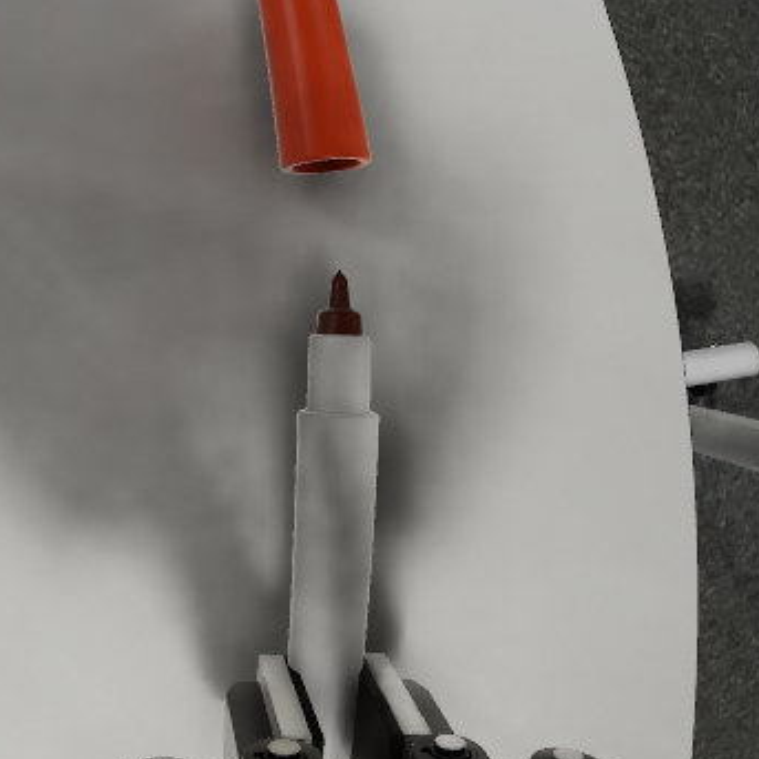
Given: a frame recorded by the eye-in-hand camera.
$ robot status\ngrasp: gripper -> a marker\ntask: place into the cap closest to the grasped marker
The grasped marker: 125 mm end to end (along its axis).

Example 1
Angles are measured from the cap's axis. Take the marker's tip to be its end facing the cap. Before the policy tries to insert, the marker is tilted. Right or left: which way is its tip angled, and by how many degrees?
Right, 6.8 degrees
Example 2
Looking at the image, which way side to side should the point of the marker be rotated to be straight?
Left
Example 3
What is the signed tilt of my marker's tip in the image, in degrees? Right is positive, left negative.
6.8°
